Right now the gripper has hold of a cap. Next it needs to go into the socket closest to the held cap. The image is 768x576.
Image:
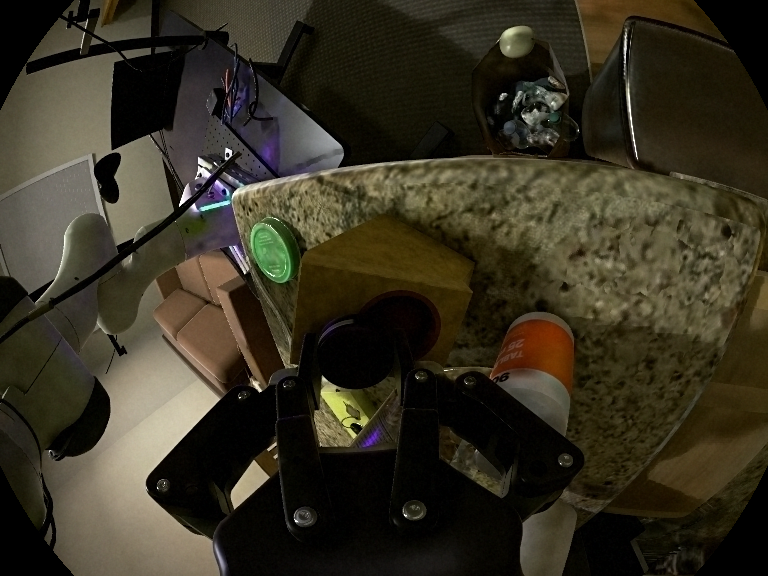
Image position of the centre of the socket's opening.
(397,331)
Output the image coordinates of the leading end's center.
(355,345)
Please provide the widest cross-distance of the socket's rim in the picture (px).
78 px
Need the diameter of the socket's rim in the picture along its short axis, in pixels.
65 px
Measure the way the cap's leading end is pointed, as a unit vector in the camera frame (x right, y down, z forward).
[-0.11, -0.39, 0.91]
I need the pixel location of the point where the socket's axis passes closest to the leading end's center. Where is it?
(398,331)
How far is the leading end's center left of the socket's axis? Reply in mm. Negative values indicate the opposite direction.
24
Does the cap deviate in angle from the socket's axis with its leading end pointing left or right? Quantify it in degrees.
Right, 0.2 degrees
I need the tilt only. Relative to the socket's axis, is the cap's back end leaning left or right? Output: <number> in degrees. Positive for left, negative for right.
0.2
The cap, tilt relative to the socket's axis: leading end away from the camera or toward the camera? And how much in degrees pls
Toward, 0.1 degrees
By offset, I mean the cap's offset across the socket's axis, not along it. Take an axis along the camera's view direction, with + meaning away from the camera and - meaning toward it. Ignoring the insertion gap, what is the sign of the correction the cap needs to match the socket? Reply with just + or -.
-
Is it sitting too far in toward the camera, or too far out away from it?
Too far out away from it
